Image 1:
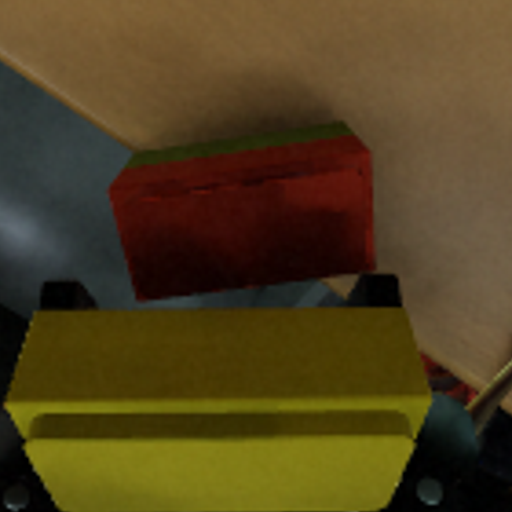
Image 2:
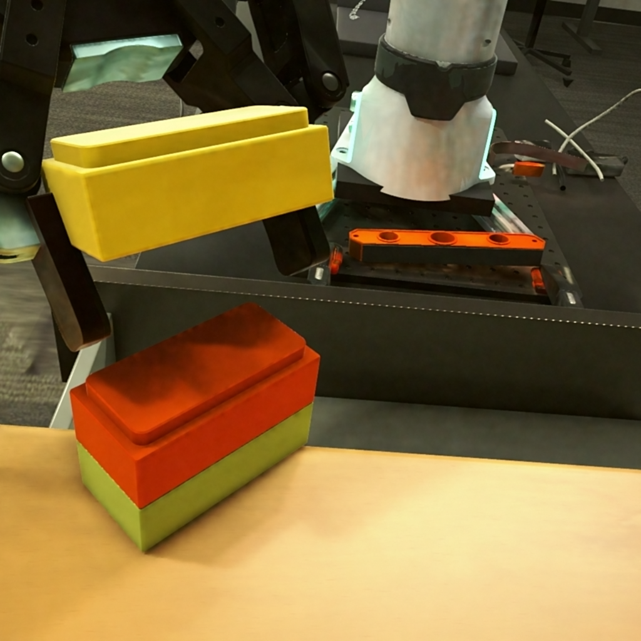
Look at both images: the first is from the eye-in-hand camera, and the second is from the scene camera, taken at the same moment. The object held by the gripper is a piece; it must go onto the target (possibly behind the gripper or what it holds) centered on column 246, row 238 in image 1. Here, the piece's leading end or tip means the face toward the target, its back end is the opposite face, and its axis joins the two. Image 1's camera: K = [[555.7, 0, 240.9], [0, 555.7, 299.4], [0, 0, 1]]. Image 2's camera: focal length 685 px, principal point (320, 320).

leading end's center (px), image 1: (223, 362)
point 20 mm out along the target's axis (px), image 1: (247, 273)
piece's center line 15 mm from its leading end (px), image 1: (222, 432)
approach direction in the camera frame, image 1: [0.00, -0.46, 0.89]
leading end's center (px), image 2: (199, 218)
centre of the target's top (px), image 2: (202, 358)
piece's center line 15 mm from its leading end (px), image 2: (189, 159)
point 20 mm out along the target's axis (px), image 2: (203, 300)
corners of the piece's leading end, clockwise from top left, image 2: (56, 238), (269, 187), (335, 200), (102, 262)
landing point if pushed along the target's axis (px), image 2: (198, 332)
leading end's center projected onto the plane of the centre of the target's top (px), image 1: (227, 278)
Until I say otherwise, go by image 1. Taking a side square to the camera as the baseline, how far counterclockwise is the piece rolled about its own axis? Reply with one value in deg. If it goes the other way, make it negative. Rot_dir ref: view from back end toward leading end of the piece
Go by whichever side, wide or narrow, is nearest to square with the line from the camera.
2
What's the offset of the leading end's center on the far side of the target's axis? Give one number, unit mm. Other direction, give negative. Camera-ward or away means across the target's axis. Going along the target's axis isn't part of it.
10.8
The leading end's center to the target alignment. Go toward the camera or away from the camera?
toward
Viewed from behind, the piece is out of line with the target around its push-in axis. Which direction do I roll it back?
Counterclockwise
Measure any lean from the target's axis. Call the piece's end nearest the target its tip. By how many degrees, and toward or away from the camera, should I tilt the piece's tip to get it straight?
19 degrees, away from the camera.
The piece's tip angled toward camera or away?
toward
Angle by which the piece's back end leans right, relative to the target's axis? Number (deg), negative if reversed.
1
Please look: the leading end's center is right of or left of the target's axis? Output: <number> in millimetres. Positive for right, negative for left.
-4.5
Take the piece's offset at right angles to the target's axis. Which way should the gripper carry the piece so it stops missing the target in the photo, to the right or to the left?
It should carry it to the right.
